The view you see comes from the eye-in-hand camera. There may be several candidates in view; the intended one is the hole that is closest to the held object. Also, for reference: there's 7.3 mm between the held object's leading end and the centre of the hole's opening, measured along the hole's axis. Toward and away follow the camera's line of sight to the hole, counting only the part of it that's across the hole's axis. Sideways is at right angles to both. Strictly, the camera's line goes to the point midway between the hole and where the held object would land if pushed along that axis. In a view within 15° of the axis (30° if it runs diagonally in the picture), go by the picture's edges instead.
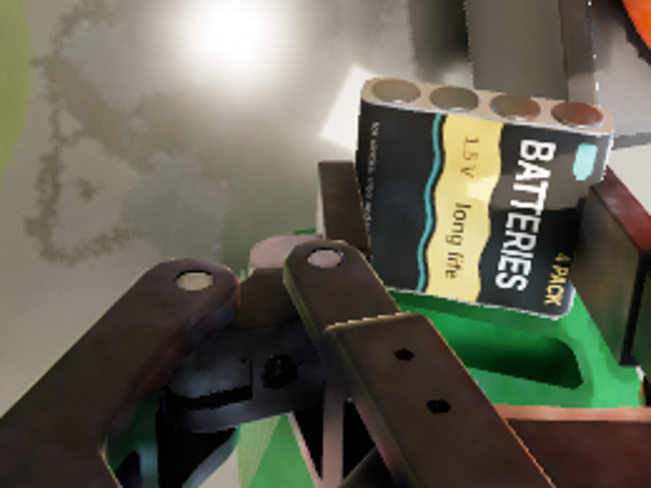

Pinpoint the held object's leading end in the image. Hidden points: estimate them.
[456, 286]
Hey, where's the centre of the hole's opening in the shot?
[473, 343]
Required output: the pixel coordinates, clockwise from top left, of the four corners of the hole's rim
[363, 295], [571, 341], [586, 392], [366, 345]
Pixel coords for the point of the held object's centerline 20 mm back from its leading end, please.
[468, 206]
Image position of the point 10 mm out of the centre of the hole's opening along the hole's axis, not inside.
[493, 310]
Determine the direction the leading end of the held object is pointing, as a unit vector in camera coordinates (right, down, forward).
[-0.03, 0.86, 0.51]
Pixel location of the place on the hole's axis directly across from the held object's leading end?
[488, 320]
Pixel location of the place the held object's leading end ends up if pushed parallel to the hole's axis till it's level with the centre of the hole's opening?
[442, 309]
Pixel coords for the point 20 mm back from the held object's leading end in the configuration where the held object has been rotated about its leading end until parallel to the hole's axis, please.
[496, 215]
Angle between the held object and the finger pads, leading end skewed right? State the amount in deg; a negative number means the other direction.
0
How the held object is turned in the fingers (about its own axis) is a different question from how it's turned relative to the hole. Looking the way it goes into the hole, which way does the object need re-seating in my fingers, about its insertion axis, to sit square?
Counterclockwise
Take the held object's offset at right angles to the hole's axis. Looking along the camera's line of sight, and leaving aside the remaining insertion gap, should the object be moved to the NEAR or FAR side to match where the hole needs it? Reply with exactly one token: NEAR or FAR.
NEAR
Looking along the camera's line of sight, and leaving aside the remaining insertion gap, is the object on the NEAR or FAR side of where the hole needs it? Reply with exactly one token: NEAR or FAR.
FAR
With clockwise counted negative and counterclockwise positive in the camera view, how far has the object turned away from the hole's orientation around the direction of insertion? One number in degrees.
-14°
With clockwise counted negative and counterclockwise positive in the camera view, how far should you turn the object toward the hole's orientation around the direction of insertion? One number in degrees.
+14°
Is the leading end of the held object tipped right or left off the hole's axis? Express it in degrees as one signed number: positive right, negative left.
+16
